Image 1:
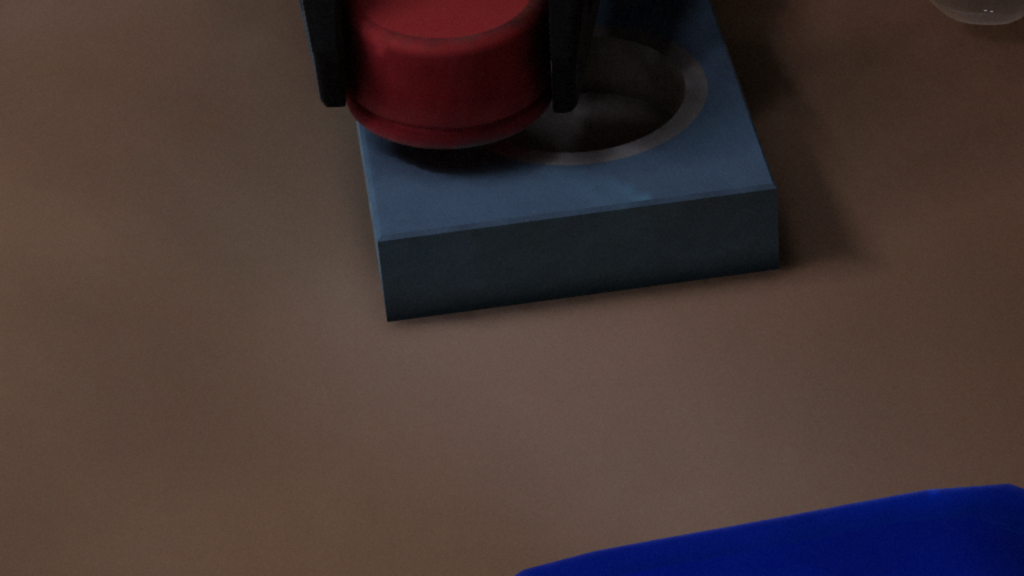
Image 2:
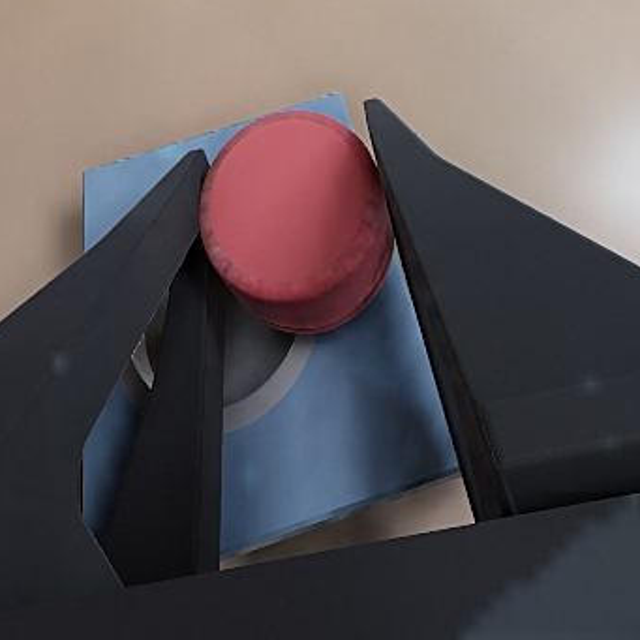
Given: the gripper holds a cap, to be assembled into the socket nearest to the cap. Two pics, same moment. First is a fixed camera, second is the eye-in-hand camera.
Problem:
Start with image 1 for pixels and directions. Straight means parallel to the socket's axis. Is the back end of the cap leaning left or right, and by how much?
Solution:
Right, 2°

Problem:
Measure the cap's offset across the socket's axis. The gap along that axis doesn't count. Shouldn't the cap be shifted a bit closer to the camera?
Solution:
No

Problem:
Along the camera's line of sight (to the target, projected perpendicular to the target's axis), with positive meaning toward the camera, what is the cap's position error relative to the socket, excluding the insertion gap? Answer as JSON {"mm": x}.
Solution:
{"mm": 5.1}

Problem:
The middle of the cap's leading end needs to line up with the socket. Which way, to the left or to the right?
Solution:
right

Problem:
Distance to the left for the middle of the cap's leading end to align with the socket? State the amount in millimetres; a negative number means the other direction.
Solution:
-19.7

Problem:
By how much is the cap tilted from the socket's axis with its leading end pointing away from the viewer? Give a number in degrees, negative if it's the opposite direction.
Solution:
1
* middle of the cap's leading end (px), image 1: (450, 91)
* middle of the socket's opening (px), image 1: (577, 92)
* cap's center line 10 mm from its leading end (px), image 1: (447, 36)
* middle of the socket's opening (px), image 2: (213, 295)
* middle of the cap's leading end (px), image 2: (307, 231)
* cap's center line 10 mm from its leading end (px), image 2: (296, 211)
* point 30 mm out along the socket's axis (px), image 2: (162, 242)
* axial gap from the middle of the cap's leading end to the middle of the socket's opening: 5.6 mm
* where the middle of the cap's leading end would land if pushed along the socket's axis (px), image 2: (311, 241)
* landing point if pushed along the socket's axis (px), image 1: (453, 121)

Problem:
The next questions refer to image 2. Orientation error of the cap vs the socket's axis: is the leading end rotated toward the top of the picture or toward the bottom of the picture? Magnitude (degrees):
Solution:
1° down

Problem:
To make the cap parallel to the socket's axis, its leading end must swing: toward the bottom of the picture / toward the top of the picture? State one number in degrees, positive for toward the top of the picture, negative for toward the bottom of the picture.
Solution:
1
